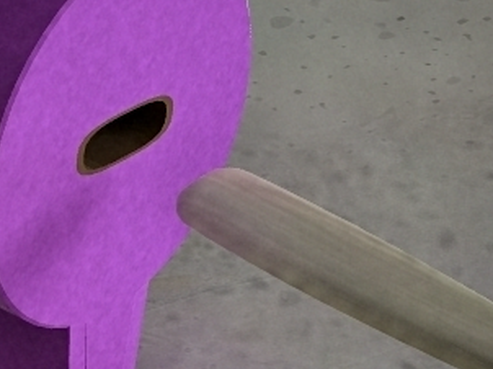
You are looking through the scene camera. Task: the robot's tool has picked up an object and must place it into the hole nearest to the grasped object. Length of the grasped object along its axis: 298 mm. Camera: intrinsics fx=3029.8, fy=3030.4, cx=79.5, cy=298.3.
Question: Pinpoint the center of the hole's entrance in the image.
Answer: x=125, y=135

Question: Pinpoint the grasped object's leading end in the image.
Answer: x=195, y=186

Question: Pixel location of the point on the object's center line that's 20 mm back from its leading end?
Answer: x=289, y=237

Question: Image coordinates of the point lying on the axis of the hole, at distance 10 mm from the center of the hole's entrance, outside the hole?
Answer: x=170, y=155

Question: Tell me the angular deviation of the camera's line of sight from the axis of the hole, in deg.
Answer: 58

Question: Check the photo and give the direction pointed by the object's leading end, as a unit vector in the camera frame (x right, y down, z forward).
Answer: [-0.78, -0.45, 0.45]

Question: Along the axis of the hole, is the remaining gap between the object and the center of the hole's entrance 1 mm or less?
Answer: No

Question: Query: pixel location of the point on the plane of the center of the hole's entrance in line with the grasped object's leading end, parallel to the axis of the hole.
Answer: x=127, y=155

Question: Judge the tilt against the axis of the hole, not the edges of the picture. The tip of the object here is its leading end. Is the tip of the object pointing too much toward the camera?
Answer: Yes

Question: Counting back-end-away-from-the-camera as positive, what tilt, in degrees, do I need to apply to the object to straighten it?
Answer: -4 degrees

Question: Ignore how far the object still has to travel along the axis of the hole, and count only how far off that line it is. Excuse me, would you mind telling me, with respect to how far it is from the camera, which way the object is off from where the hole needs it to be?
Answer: Too far from the camera

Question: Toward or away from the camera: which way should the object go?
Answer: Toward the camera

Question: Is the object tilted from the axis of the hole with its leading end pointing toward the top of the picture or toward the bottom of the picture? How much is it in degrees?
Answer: 4° up

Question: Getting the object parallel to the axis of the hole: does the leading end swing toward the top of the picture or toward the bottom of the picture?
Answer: Down
